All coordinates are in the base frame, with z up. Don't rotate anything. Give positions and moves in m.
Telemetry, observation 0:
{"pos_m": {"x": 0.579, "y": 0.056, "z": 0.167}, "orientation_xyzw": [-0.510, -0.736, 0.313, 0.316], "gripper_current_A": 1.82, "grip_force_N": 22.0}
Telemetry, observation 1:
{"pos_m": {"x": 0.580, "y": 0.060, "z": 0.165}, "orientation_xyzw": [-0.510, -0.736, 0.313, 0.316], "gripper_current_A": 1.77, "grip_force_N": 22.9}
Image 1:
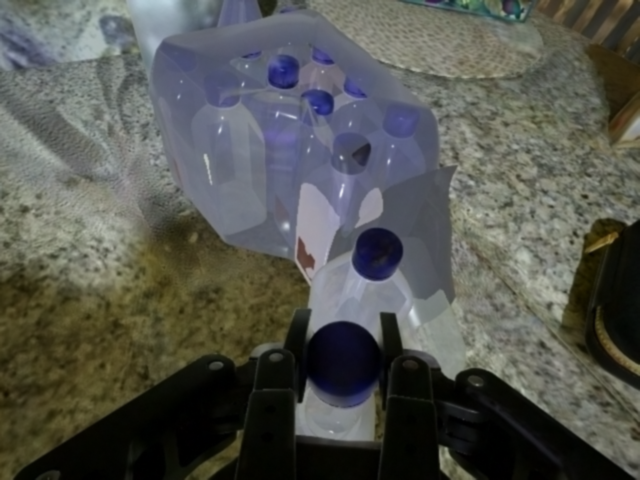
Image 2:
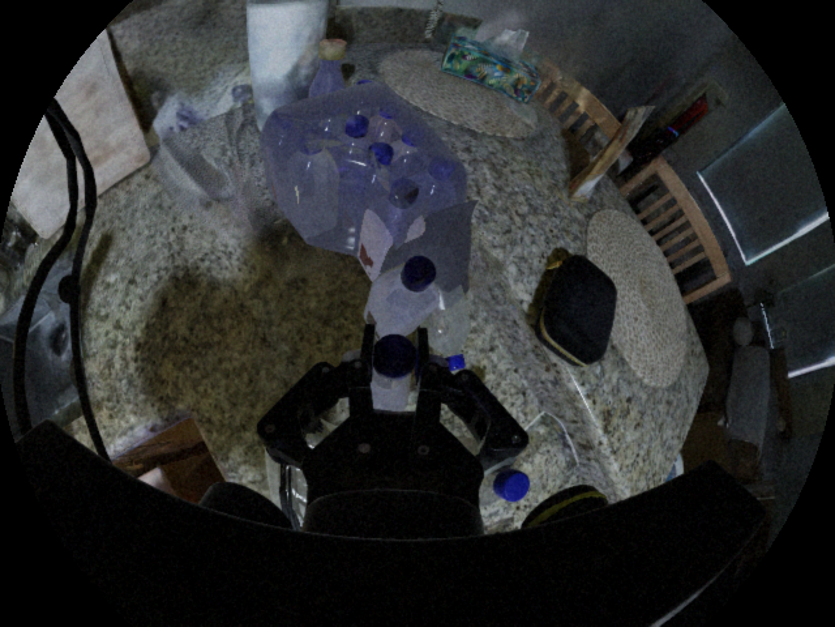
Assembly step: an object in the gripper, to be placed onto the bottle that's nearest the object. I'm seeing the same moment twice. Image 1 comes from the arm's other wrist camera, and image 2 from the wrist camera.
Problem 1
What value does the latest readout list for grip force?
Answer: 22.9 N

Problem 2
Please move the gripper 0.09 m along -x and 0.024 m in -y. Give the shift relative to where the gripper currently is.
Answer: {"x": -0.090, "y": -0.024, "z": 0.000}
